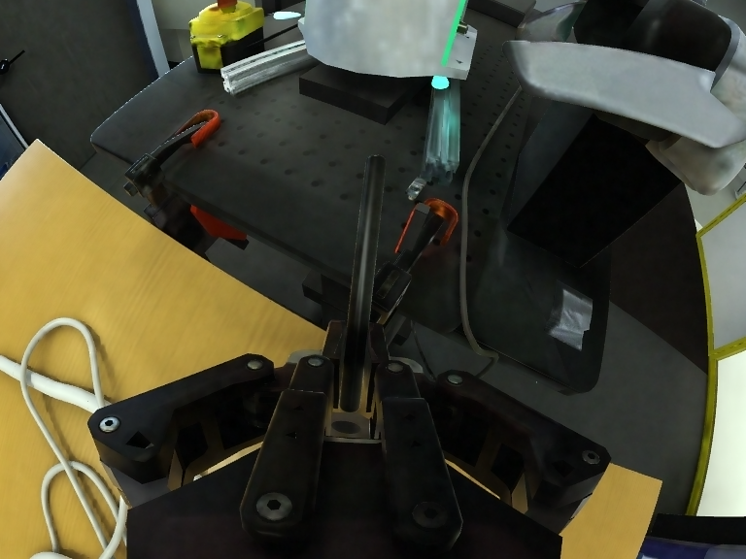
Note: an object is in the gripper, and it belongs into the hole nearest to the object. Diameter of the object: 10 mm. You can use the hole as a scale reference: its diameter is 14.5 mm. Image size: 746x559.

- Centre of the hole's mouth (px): (346, 427)
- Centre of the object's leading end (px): (349, 410)
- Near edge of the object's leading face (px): (348, 414)
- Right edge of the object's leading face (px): (358, 411)
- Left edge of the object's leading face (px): (339, 409)
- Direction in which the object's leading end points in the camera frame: [-0.11, 0.99, -0.04]
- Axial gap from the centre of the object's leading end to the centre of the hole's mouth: 8.7 mm
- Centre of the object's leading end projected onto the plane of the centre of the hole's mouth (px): (346, 426)
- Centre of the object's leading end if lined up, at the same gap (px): (348, 411)
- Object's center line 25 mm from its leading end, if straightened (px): (357, 361)
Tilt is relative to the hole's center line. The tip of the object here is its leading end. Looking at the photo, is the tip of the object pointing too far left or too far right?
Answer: It's pointing too far right.
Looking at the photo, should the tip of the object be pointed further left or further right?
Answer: It should be pointed further left.
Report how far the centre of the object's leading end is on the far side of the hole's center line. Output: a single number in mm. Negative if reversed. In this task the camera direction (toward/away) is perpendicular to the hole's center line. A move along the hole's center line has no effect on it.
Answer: 0.7
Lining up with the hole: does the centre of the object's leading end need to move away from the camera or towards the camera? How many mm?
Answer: Towards, 0.7 mm
